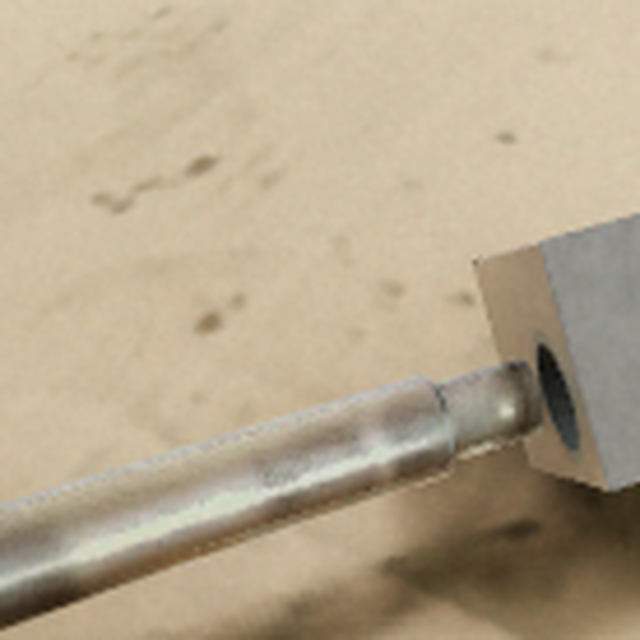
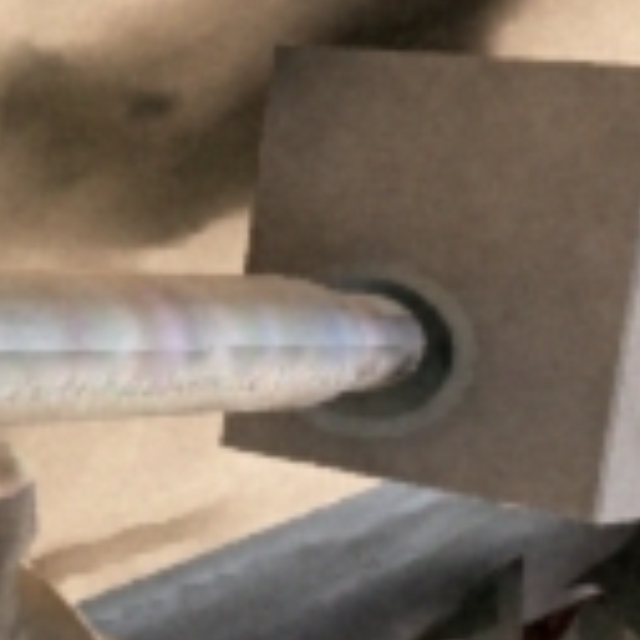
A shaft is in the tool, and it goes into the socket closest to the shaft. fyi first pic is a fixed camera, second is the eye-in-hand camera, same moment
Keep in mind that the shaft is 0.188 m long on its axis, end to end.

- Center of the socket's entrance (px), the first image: (557, 397)
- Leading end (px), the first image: (532, 394)
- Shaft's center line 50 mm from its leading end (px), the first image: (233, 488)
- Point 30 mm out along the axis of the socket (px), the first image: (381, 456)
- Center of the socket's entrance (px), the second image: (364, 349)
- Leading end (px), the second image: (363, 340)
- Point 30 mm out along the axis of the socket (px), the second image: (200, 346)
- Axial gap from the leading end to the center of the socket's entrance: 3.6 mm
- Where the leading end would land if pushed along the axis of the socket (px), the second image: (380, 341)
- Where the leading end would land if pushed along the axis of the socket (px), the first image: (552, 388)
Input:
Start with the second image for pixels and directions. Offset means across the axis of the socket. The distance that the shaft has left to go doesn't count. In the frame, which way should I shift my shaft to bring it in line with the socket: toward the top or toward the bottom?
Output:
bottom
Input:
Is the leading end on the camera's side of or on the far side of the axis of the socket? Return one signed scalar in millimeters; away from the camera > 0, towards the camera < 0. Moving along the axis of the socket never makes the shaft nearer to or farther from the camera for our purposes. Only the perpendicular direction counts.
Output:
-1.7
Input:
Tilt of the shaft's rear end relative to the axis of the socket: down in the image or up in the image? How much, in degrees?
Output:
Down, 1°
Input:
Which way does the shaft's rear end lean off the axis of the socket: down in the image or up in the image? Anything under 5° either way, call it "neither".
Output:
neither
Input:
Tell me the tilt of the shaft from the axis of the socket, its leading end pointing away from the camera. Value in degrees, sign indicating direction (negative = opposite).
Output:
1
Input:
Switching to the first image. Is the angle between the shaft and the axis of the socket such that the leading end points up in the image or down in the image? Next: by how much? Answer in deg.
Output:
Down, 1°
